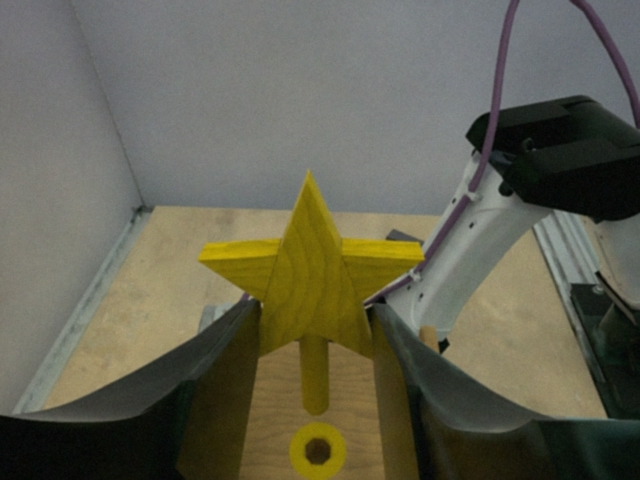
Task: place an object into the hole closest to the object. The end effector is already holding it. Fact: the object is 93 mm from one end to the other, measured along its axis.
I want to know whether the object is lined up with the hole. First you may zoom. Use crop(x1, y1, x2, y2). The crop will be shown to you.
crop(210, 280, 410, 480)
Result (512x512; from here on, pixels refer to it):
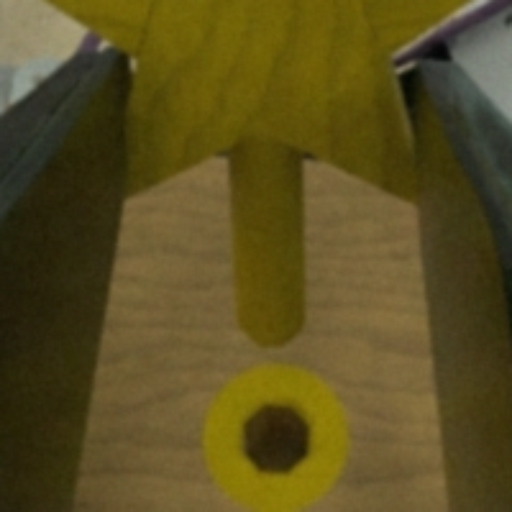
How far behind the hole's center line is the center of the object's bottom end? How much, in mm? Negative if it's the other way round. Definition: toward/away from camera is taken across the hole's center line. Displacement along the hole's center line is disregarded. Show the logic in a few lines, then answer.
Leading end at (272, 327), hole at (275, 435)
Gap along the axis ≈ 31.9 mm
Pushed straight in, it lands at (276, 419)
Its miss has a component of 16.6 px away from the viewer
Scale that way ≈ 6.14 px/mm
Offset = 16.6 / 6.14 = 2.7 mm
=> 2.7
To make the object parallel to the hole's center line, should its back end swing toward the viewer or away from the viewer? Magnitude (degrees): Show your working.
Leading end at (272, 327)
50 mm back along its center line: (261, 48)
If it were straight, that would be at (262, 124)
The difference has a component of 84.6 px away from the viewer
At about 6.5 px/mm, that's 84.6 / 6.5 = 13.0 mm
Its back end leans asin(13.0 / 50) = 15° that way, so its leading end points toward the viewer
=> toward, 15°
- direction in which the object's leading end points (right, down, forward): [0.02, 0.89, 0.47]
